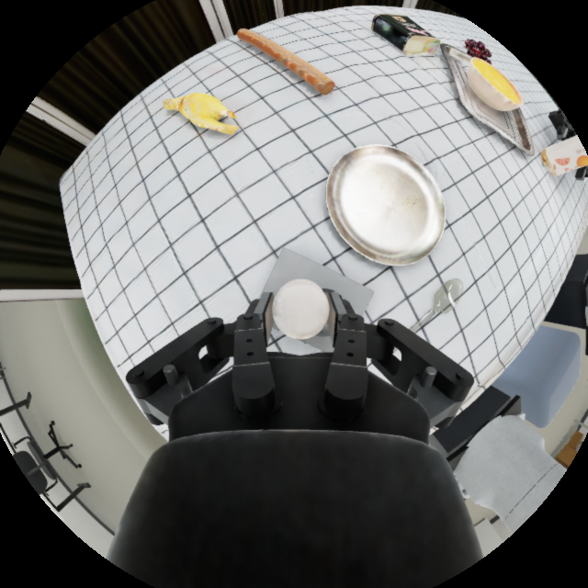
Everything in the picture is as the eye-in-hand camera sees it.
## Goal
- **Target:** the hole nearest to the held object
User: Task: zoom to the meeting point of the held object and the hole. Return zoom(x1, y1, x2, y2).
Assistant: zoom(230, 240, 390, 400)
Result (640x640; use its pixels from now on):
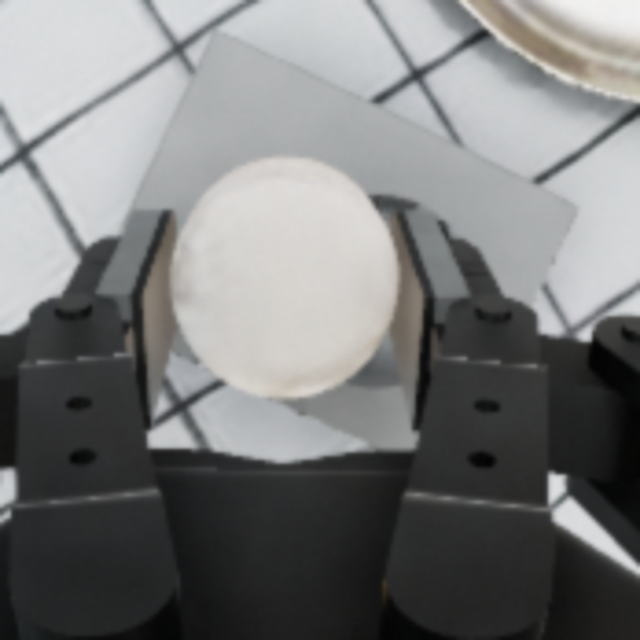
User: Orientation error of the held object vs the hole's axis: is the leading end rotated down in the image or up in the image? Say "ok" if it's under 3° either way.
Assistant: Up
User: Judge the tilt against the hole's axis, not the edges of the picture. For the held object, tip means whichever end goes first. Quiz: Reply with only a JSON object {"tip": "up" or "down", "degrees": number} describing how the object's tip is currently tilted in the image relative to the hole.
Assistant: {"tip": "up", "degrees": 7}
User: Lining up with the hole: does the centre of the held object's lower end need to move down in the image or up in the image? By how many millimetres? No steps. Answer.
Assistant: Down, 10.0 mm
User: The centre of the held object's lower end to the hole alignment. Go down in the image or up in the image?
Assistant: Down
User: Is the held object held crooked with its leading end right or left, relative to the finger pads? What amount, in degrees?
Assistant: 0°
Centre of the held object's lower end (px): (284, 263)
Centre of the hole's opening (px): (378, 293)
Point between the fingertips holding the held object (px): (283, 275)
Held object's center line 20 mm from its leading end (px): (283, 291)
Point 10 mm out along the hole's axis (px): (382, 299)
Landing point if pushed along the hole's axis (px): (287, 247)
